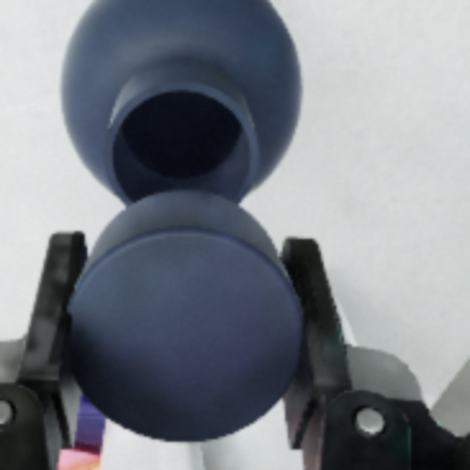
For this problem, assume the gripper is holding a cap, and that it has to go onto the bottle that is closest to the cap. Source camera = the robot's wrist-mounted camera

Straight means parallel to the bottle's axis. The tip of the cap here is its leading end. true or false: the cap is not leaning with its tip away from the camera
false
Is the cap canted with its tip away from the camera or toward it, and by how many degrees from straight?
Tip away from the camera, 12°
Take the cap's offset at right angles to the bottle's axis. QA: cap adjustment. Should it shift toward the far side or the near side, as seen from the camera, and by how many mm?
Near side, 18.2 mm
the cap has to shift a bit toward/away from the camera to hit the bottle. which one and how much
toward, 18.2 mm
